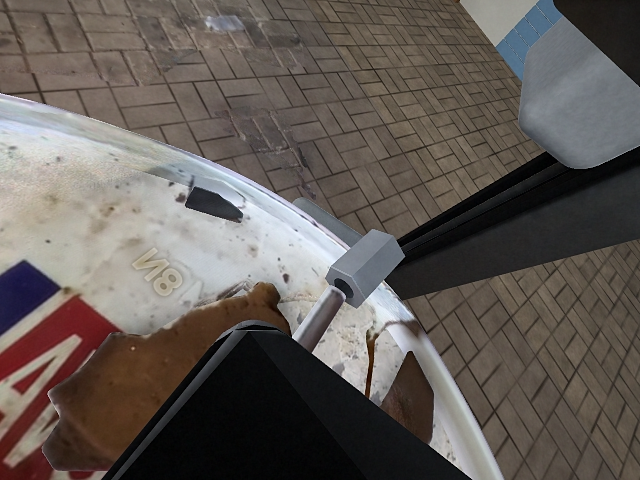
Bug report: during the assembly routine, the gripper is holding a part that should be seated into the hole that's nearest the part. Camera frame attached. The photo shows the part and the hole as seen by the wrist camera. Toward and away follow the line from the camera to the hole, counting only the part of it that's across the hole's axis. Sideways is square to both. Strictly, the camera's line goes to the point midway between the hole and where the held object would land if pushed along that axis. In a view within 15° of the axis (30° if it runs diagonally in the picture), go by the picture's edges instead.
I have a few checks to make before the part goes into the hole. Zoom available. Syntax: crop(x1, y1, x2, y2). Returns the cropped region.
crop(260, 240, 370, 350)
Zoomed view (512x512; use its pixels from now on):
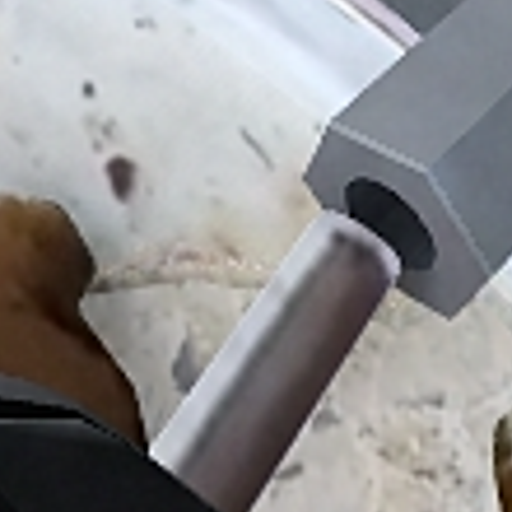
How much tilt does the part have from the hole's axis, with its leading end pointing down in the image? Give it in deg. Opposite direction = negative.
-11
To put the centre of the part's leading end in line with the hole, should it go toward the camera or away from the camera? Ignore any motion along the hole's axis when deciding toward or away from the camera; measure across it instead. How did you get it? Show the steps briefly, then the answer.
Leading end at [361, 238], hole at [389, 224]
Gap along the axis ≈ 1.5 mm
Pushed straight in, it lands at [372, 227]
Its miss has a component of 13.9 px away from the camera
Scale that way ≈ 5.24 px/mm
Offset = 13.9 / 5.24 = 2.7 mm
Answer: toward
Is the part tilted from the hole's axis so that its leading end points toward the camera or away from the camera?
toward
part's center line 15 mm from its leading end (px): [263, 386]
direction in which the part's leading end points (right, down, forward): [0.57, -0.75, 0.35]
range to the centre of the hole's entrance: 10.8 cm
